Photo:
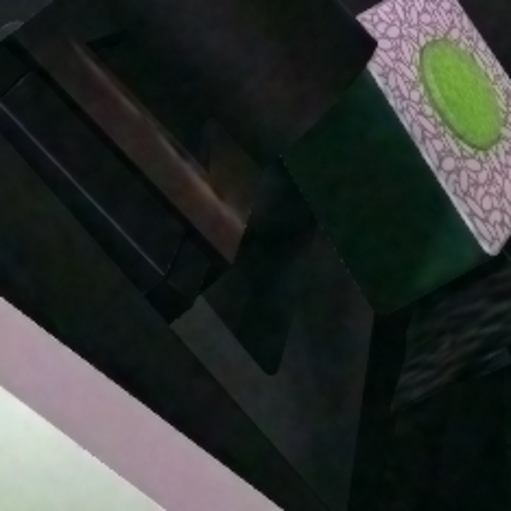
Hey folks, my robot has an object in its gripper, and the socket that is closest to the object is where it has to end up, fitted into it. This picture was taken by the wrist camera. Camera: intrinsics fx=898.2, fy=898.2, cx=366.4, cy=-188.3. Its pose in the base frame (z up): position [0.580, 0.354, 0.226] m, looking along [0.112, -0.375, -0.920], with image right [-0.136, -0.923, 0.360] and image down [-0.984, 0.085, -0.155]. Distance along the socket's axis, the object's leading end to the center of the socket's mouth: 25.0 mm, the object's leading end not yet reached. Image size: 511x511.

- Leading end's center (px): (364, 157)
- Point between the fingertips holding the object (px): (369, 134)
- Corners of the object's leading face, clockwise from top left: (240, 96), (353, 29), (468, 208), (378, 328)
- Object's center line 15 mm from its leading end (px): (431, 114)
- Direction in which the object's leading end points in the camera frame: [-0.71, 0.60, 0.37]
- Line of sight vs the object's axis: 56 degrees
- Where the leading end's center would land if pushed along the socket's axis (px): (245, 228)
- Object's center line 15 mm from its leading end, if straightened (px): (439, 112)

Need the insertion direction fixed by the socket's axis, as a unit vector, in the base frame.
[-0.42, 0.71, -0.57]

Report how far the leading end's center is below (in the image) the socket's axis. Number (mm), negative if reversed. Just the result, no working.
+5.6

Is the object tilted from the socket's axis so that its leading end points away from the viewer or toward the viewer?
Away

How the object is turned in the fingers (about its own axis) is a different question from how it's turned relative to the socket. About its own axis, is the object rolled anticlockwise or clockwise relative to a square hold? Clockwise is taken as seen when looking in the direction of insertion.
Clockwise

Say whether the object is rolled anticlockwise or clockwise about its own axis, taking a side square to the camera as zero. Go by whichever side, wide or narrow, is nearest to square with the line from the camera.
Anticlockwise

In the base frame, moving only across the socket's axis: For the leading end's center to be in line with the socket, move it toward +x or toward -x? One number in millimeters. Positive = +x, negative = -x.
+5.1

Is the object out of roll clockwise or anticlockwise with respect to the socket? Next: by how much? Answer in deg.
18 degrees clockwise

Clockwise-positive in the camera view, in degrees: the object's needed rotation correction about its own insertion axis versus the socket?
-18°
